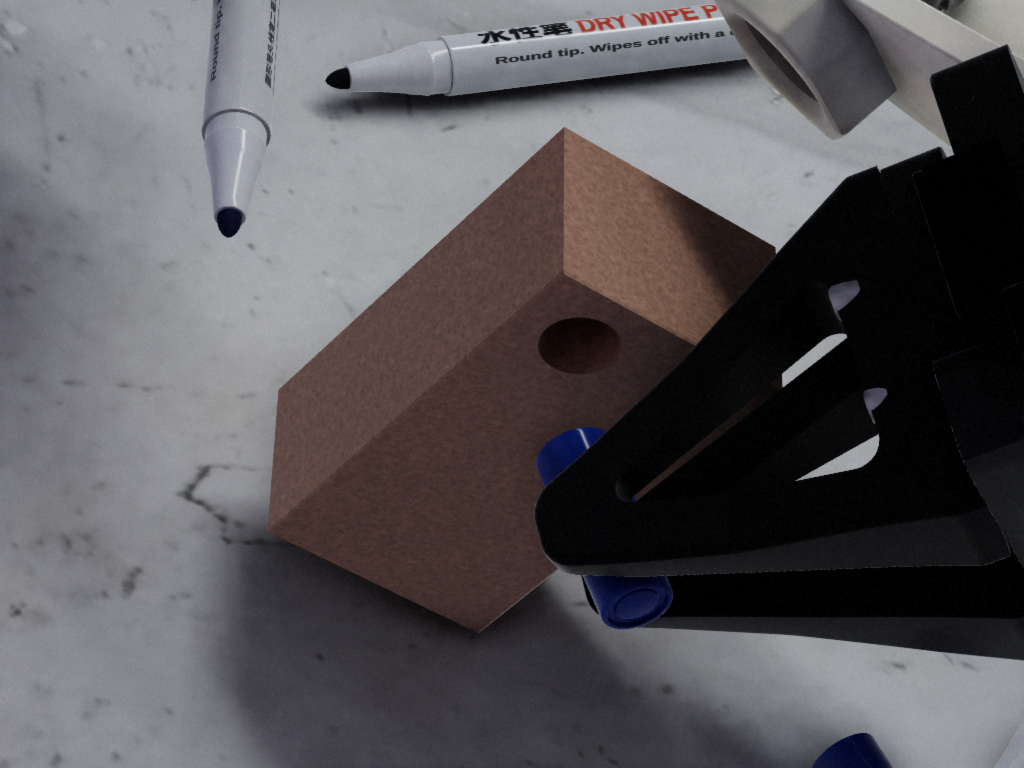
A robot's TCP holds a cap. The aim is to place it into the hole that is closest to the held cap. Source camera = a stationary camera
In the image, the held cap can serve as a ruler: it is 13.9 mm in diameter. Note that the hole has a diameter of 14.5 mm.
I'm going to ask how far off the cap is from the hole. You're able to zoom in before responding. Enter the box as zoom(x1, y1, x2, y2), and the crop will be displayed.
zoom(310, 250, 770, 710)
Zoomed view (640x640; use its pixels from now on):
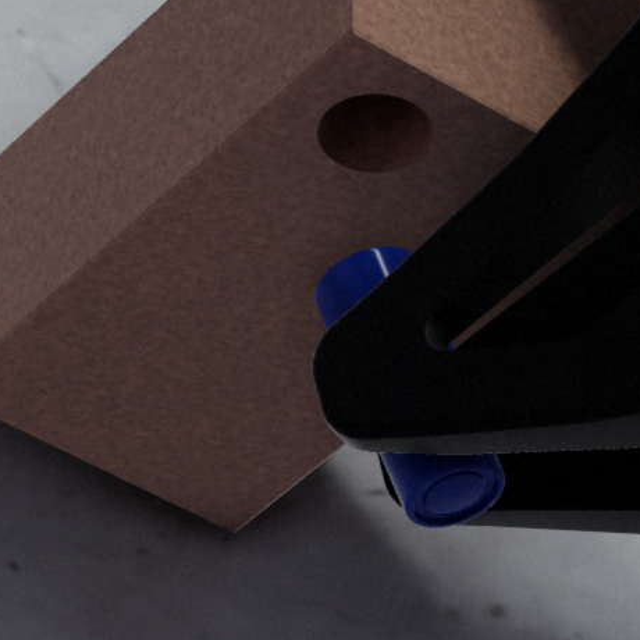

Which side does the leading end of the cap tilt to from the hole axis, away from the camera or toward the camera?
Toward

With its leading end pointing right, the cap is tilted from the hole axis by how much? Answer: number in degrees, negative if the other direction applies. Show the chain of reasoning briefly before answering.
Leading end at (366, 281)
30 mm back along its center line: (445, 470)
If it were straight, that would be at (366, 470)
The difference has a component of 79.0 px right
At about 8.28 px/mm, that's 79.0 / 8.28 = 9.5 mm
Its back end leans asin(9.5 / 30) = 18° that way, so its leading end points left
So: -18

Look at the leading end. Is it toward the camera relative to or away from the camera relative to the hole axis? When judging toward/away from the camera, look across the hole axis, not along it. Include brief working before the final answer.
Leading end at (366, 281), hole at (375, 133)
Gap along the axis ≈ 15.4 mm
Pushed straight in, it lands at (367, 189)
Its miss has a component of 56.3 px away from the camera
Scale that way ≈ 5.35 px/mm
Offset = 56.3 / 5.35 = 10.5 mm
So: Away

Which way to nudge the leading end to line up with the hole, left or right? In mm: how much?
Right, 1.0 mm

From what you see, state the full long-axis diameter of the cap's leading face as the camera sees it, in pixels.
111 px

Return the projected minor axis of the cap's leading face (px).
63 px

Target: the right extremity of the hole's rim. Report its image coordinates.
(433, 133)

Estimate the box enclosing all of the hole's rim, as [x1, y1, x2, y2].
[317, 94, 433, 172]

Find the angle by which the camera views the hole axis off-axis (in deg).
47°

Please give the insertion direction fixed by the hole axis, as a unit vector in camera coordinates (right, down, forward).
[0.01, -0.74, 0.67]
